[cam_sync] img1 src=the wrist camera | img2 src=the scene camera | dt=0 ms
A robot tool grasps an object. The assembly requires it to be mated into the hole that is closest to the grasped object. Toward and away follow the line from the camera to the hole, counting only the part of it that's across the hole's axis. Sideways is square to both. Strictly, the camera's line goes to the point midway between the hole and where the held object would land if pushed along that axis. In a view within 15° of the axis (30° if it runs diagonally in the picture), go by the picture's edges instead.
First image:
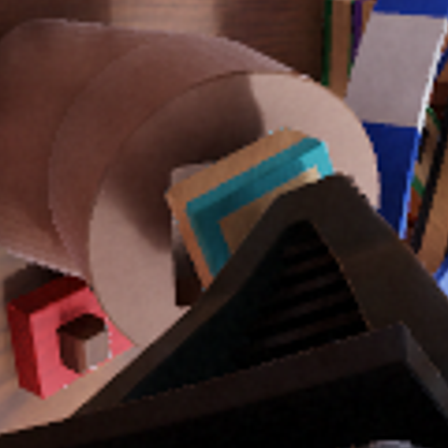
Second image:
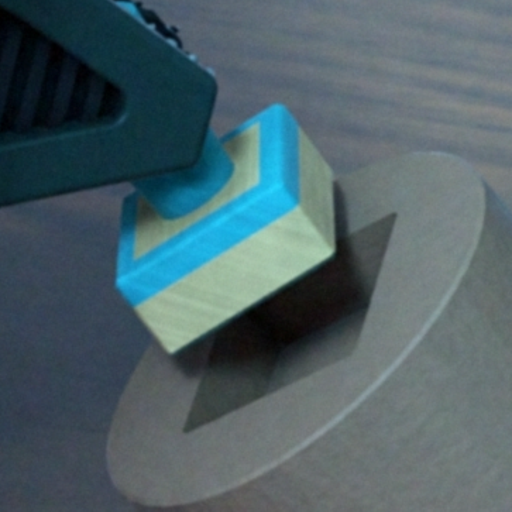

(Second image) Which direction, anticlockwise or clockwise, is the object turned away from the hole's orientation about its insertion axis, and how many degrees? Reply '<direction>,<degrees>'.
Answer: anticlockwise,18
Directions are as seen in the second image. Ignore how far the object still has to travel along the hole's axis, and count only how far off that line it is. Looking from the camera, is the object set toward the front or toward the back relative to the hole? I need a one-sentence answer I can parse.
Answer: It is set toward the back.
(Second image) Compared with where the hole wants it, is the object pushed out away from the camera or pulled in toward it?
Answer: Pushed out
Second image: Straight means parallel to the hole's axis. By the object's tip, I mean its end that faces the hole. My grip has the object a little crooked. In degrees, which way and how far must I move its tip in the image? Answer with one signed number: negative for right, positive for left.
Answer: -5°
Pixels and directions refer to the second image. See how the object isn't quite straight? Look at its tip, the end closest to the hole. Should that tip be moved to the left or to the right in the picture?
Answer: Right
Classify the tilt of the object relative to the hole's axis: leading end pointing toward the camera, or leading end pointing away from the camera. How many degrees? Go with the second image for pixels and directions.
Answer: 2° toward
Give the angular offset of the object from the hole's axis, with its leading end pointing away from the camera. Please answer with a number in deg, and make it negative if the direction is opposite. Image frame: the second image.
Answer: -2
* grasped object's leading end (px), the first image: (248, 217)
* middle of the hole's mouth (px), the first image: (243, 228)
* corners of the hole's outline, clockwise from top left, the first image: (170, 168), (313, 146), (307, 279), (175, 309)
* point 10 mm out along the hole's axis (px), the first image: (263, 246)
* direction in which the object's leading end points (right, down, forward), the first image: [-0.55, -0.20, 0.81]
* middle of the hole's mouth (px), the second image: (290, 322)
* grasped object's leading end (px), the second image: (254, 265)
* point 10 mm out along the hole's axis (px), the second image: (251, 278)
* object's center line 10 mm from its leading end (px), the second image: (218, 217)
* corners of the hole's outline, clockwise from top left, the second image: (230, 293), (398, 209), (354, 353), (180, 436)
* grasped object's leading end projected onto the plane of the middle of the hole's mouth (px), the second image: (286, 300)
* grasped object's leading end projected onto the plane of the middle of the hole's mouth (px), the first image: (232, 203)
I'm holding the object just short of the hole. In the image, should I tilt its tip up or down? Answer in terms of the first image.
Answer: Up
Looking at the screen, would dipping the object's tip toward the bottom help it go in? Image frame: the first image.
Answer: No
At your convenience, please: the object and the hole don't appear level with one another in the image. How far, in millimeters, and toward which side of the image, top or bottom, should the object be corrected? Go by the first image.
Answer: Toward the bottom, 2.6 mm
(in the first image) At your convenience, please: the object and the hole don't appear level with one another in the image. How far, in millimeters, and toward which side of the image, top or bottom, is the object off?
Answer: Toward the top, 2.6 mm
